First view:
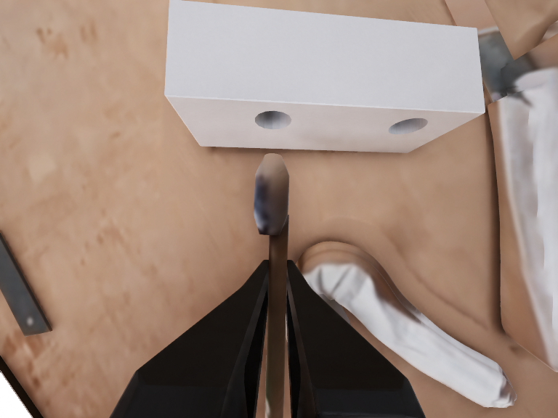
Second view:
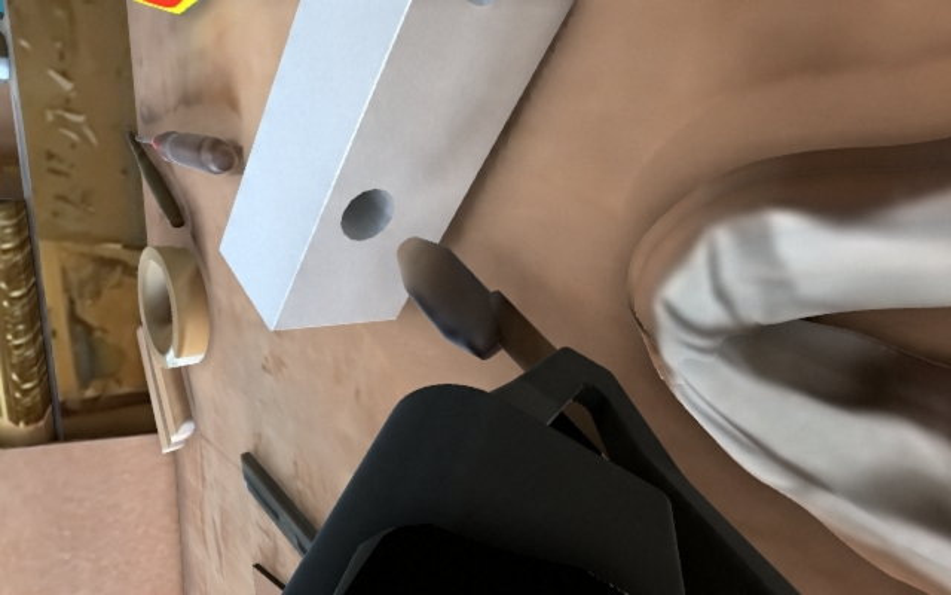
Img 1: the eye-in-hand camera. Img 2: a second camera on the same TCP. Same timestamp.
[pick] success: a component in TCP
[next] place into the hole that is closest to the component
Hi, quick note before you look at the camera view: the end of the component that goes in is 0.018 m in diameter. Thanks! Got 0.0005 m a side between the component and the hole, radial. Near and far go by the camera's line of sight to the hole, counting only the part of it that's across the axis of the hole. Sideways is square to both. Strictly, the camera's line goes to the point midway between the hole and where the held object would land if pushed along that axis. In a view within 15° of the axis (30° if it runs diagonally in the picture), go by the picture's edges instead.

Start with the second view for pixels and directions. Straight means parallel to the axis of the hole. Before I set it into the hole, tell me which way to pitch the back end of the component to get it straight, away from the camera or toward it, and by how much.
Toward the camera by 2.4°

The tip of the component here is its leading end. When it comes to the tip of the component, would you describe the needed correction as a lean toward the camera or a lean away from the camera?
Away

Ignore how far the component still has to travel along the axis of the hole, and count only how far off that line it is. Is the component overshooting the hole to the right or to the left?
right

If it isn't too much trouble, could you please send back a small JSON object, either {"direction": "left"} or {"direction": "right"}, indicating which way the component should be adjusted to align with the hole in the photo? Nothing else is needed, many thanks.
{"direction": "left"}

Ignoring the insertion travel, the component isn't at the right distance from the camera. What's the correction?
Bring it closer to the camera.

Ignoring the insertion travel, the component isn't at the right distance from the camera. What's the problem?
It's too far from the camera.
